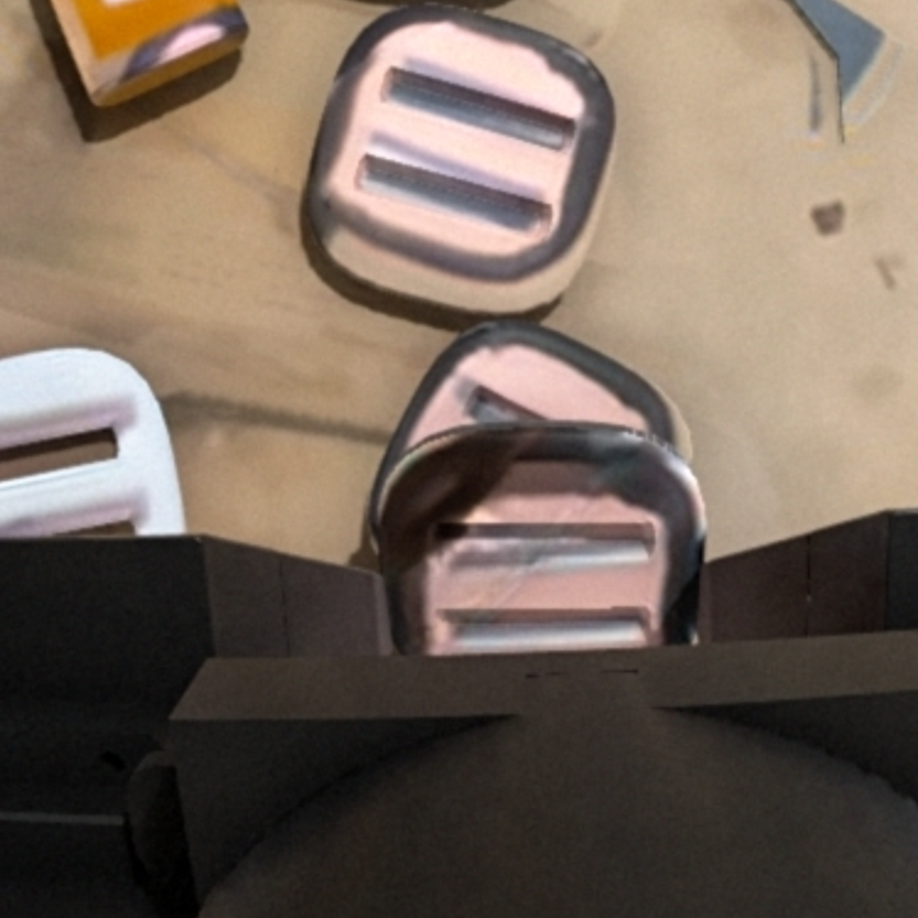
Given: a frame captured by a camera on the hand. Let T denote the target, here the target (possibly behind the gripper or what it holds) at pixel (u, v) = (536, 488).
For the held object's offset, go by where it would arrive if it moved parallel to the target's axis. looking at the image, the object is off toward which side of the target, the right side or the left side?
the left side
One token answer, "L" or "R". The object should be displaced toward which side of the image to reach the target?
R
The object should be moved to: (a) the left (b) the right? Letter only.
b
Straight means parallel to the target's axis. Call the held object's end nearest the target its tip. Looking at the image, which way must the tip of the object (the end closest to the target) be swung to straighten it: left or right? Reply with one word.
left
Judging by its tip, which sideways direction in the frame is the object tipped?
Right
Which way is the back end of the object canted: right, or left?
It's canted left.
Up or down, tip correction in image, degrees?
Down 27.1°
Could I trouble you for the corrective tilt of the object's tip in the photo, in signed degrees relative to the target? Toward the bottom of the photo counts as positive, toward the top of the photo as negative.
+27.1°
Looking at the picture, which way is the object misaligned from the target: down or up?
Down
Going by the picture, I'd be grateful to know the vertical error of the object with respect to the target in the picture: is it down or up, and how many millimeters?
Down, 8.9 mm
